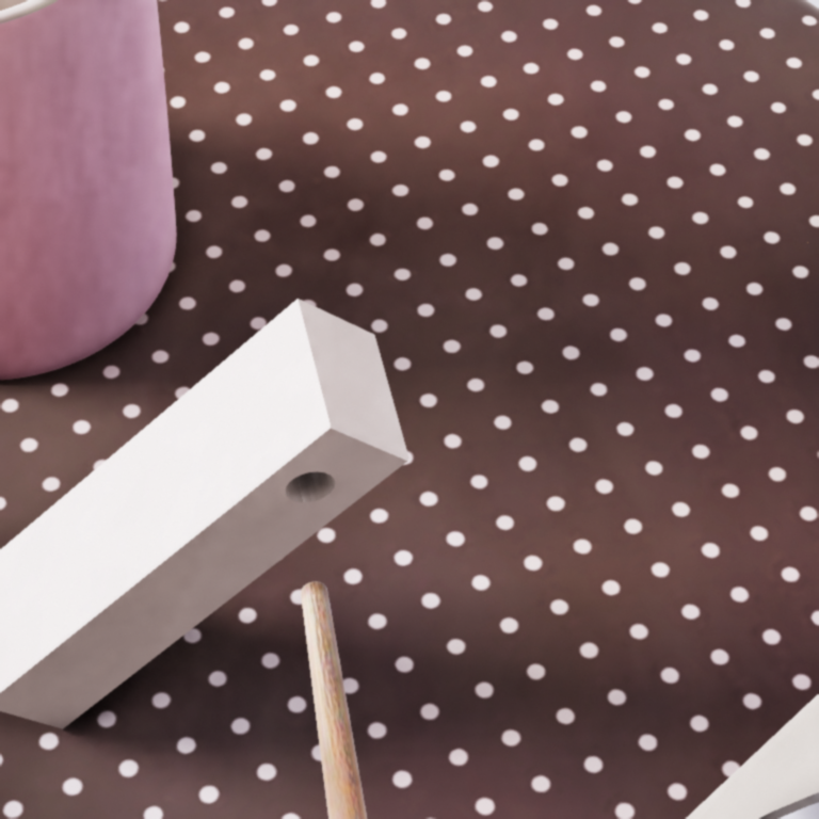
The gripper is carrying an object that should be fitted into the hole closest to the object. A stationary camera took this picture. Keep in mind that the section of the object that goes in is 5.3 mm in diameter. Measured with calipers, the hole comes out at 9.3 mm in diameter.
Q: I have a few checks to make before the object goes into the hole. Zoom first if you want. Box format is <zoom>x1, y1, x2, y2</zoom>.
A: <zoom>130, 430, 440, 740</zoom>
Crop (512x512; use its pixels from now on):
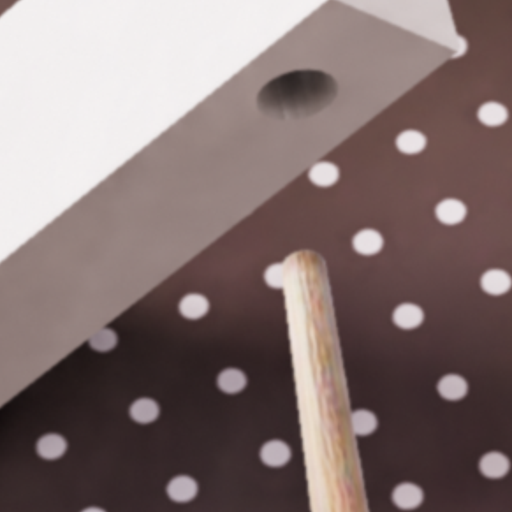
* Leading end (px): (302, 262)
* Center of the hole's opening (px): (297, 95)
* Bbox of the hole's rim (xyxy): [256, 69, 337, 120]
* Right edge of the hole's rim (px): (338, 85)
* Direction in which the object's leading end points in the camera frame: [-0.14, -0.71, 0.69]
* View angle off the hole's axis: 55 degrees
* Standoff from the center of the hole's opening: 21.9 mm
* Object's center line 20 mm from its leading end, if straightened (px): (340, 418)
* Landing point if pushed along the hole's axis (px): (263, 101)
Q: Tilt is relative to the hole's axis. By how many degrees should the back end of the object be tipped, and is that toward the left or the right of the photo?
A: 4°, toward the right.
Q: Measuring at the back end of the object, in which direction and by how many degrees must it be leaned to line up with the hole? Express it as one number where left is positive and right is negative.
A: -4°
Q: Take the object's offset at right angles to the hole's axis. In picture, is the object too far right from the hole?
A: No
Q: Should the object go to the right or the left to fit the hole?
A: It should go to the right.
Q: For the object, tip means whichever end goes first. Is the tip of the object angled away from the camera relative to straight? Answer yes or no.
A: yes
